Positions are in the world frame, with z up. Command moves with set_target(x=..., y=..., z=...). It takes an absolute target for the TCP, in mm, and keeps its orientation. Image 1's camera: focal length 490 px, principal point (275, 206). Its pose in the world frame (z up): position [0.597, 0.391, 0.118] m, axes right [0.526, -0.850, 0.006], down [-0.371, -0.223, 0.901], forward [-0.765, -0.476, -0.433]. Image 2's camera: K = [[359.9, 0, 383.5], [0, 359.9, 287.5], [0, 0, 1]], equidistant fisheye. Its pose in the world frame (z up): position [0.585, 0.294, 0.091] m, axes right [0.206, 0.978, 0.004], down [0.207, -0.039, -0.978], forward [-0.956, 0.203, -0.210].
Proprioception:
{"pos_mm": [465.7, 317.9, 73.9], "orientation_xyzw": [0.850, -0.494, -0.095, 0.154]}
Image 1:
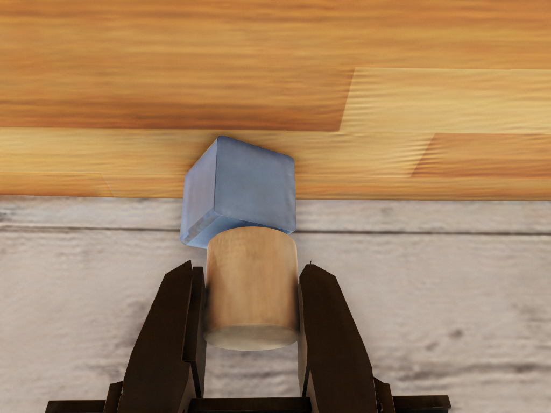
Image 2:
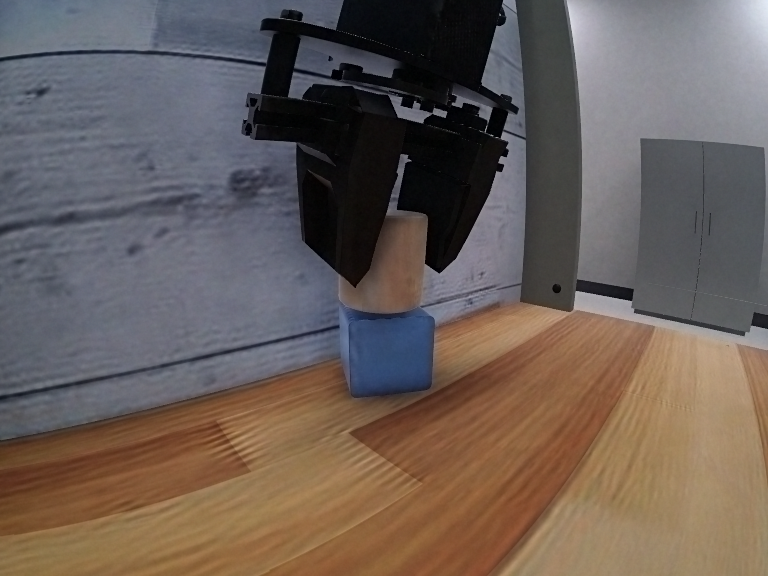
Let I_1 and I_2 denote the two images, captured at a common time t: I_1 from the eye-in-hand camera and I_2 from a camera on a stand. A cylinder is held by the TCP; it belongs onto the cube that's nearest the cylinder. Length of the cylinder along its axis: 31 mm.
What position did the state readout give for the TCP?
[465.7, 317.9, 73.9]
